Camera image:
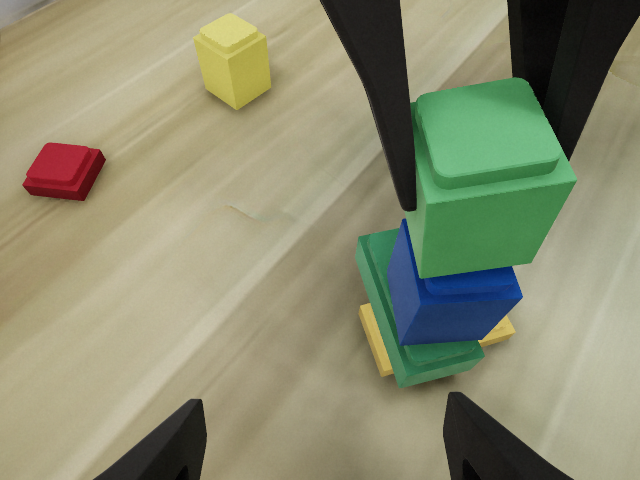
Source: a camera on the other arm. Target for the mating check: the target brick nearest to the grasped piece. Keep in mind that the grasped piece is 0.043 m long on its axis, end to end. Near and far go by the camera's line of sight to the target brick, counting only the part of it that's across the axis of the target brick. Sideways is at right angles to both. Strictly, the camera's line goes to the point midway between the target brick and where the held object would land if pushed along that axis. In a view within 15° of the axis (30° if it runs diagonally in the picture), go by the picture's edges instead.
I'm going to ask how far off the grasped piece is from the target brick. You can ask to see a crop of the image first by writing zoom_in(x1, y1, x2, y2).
zoom_in(300, 20, 600, 320)
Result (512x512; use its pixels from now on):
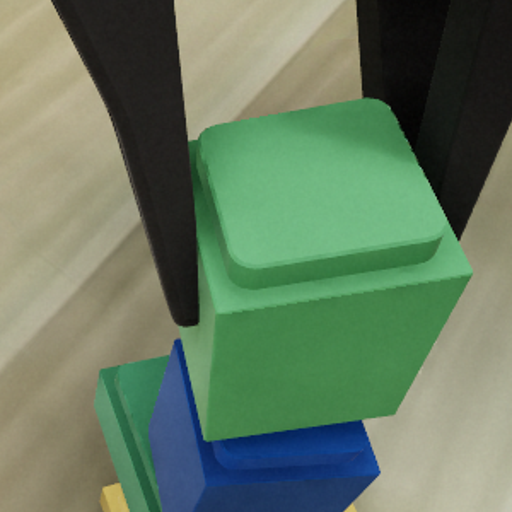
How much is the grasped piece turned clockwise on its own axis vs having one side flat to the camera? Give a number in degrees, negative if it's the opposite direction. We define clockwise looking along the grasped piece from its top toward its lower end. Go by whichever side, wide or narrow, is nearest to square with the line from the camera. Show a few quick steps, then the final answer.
Across its lower end, its midline runs from [186, 365] to [365, 338]
Square to the camera, that would run from [187, 335] to [369, 370]
So it's rolled about 24° counterclockwise
Final answer: -24
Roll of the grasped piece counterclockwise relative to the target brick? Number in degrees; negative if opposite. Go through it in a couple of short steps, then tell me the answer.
Across its lower end, its midline runs from [186, 365] to [365, 338]
Matched to the target brick, that would run from [186, 365] to [365, 339]
So it's rolled about 0°
Final answer: 0
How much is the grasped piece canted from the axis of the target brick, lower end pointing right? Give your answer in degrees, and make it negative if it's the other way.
7
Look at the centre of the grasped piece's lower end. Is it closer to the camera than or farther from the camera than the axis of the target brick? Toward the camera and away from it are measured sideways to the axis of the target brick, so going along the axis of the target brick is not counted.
farther
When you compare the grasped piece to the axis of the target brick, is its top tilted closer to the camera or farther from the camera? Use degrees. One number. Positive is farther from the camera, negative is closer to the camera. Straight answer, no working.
-6
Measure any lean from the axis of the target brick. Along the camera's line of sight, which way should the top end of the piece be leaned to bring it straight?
Away from the camera
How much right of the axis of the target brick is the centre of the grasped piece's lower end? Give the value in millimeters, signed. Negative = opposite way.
-3.8
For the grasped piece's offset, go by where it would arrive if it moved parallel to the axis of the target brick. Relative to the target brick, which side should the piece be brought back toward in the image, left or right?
Right
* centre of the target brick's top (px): [280, 389]
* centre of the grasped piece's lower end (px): [275, 352]
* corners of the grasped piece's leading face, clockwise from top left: [171, 296], [338, 270], [395, 417], [204, 444]
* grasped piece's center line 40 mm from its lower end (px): [310, 193]
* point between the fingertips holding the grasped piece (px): [295, 300]
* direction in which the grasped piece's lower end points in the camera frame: [0.15, 0.51, 0.85]
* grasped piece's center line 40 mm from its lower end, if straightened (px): [360, 185]
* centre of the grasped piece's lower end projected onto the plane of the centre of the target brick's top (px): [267, 368]
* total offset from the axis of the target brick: 4.9 mm
